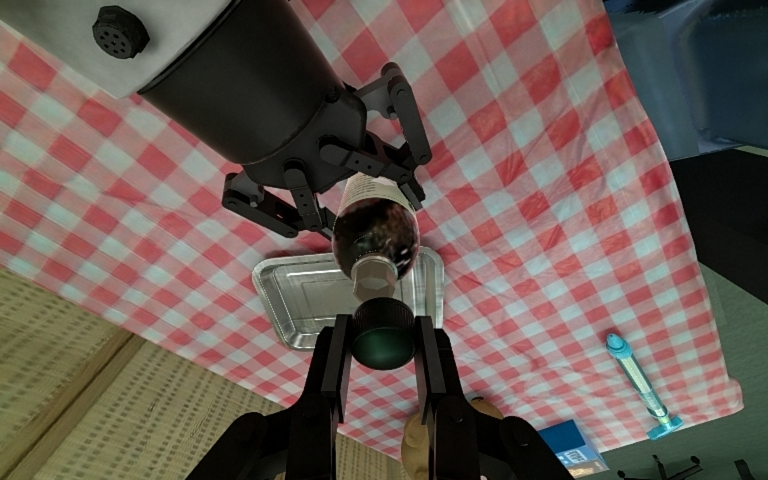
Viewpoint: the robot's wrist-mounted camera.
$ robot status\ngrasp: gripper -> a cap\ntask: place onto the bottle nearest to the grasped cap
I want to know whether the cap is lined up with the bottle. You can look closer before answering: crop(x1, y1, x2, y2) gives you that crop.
crop(330, 230, 480, 380)
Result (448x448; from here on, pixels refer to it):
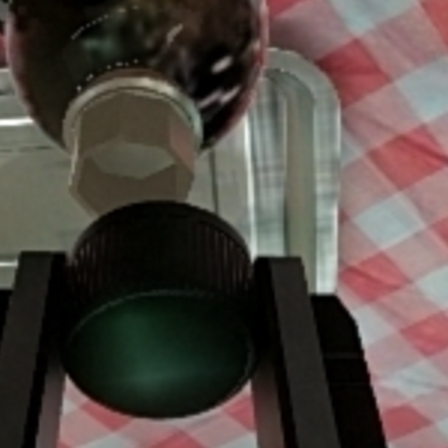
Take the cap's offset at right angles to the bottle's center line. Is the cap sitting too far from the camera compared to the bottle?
No
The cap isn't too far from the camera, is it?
No, it isn't.
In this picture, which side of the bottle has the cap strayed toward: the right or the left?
It has strayed toward the right.
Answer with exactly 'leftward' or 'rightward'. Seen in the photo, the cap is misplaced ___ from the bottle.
rightward
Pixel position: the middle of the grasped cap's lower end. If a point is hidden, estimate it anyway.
(160, 270)
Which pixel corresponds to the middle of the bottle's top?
(131, 184)
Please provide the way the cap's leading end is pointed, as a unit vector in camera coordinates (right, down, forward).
[0.00, -0.49, 0.87]
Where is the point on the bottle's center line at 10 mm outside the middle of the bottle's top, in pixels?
(130, 222)
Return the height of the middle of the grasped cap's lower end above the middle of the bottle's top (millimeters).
26.5 mm
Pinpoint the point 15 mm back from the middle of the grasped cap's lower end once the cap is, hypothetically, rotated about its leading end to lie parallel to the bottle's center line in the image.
(161, 350)
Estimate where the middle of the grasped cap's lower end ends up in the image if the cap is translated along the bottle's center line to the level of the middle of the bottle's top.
(159, 160)
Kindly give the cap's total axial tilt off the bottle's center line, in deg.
3°
